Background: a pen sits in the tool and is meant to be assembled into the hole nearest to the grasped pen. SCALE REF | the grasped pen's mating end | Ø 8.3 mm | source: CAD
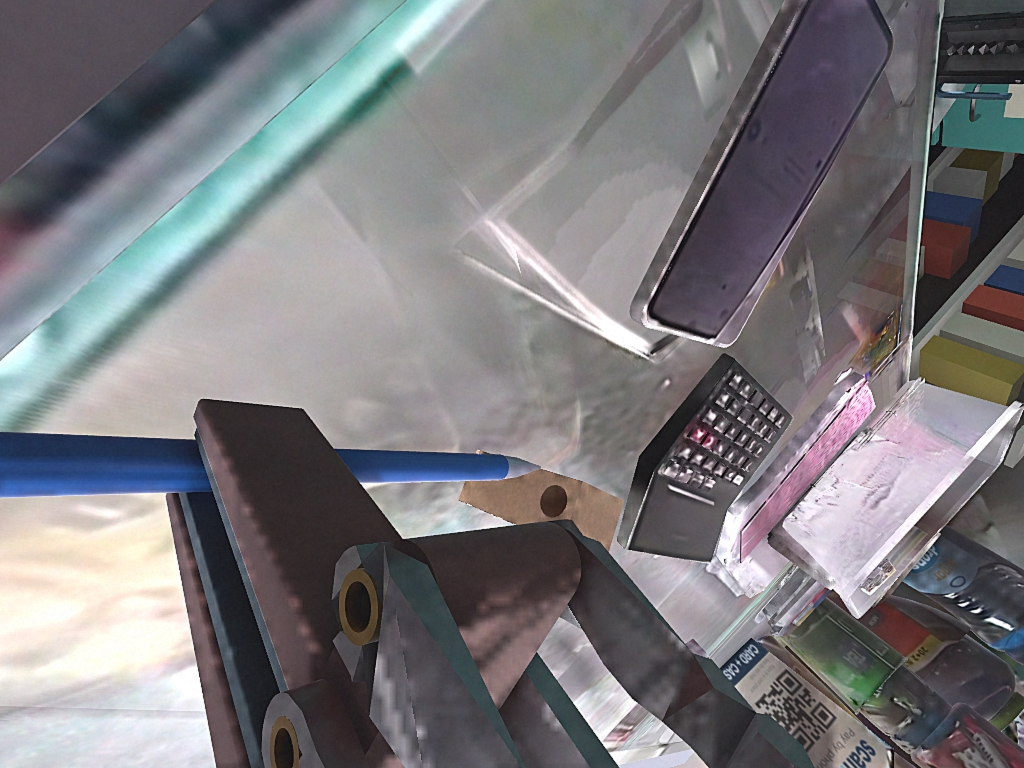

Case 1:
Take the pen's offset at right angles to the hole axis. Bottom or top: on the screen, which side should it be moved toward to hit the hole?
bottom
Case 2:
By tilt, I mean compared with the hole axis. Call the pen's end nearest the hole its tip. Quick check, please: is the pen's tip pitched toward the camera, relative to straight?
No
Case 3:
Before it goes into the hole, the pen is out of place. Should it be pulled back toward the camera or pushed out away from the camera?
Pushed out
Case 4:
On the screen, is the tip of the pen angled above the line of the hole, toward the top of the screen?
Yes
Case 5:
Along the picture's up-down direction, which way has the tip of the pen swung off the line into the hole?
Upward
